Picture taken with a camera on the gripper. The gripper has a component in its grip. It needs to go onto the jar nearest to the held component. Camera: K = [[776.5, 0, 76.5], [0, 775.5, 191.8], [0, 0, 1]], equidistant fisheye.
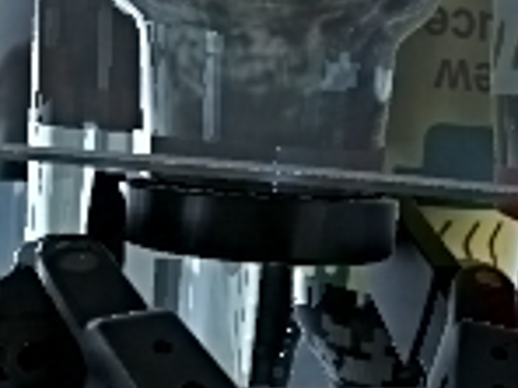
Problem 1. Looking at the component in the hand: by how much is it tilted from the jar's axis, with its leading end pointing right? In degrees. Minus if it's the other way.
-1

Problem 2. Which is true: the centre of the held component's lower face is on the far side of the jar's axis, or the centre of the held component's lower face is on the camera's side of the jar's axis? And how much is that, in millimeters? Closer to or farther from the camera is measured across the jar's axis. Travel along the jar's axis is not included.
Hard to tell from this view: probably between 23.0 mm to the camera's side and 6.0 mm to the far side. I'd look again from closer, or from another side.

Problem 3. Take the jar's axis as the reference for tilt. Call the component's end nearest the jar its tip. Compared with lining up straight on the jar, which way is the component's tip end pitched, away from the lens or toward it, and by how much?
Away from the lens, 5°

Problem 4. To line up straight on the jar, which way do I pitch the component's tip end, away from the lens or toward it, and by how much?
Toward the lens, 5°

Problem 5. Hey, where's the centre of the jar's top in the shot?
(259,177)

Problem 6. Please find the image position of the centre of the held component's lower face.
(258,188)

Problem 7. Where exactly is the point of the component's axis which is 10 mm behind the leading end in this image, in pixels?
(254,236)

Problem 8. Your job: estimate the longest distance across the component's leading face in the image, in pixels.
282 px

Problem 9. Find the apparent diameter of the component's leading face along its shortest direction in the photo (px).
13 px

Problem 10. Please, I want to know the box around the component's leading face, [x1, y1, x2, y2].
[117, 178, 398, 201]

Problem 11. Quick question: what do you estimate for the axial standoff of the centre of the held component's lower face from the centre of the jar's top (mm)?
2.3 mm

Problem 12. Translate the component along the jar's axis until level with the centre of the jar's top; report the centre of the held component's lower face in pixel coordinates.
(259,177)

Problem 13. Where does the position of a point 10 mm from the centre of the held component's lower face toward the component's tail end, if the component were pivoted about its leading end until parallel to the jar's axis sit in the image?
(254,236)
